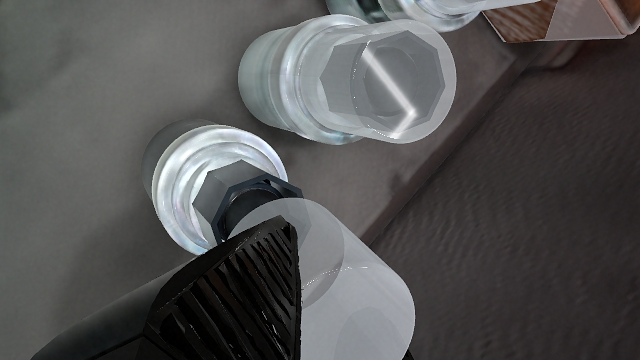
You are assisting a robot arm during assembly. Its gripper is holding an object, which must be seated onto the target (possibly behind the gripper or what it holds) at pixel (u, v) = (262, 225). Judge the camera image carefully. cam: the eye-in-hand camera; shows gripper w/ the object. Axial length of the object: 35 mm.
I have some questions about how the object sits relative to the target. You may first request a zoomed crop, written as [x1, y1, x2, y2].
[80, 50, 390, 360]
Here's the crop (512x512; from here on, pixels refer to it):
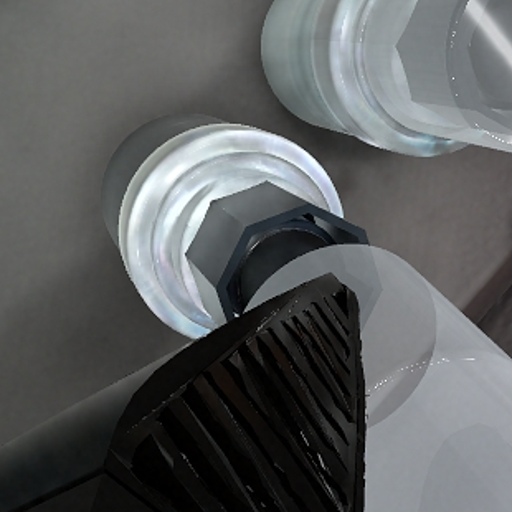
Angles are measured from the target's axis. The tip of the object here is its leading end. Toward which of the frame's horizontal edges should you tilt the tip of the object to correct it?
Toward the bottom edge
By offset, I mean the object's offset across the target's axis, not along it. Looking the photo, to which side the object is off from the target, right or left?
Right
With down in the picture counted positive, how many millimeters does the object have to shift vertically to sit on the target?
-7.3 mm
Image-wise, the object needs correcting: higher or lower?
Higher
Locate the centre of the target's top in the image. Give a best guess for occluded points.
(301, 289)
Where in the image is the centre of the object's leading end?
(338, 345)
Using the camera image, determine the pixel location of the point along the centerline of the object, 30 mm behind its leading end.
(418, 453)
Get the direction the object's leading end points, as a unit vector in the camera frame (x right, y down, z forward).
[-0.37, -0.31, 0.88]
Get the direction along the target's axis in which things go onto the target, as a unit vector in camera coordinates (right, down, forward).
[-0.38, -0.17, 0.91]
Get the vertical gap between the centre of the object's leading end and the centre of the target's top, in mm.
6.2 mm
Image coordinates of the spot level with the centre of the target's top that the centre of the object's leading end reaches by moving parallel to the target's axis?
(325, 333)
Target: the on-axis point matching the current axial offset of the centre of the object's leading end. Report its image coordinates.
(314, 299)
